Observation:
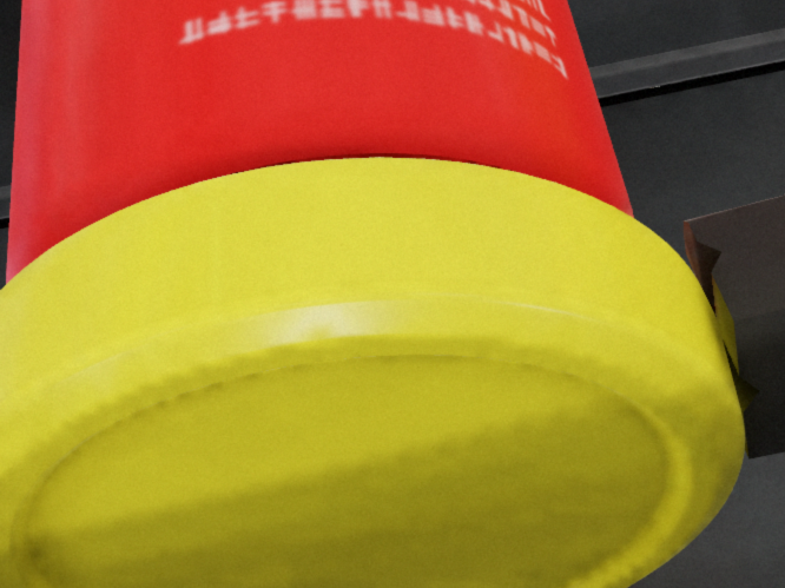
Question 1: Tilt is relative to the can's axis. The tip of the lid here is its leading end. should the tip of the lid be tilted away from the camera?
no
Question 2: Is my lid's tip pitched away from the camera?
Yes.
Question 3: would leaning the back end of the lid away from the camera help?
yes
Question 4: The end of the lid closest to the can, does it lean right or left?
It leans right.
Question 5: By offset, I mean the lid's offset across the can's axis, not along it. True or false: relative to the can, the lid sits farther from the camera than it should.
False
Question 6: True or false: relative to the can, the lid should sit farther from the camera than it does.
True
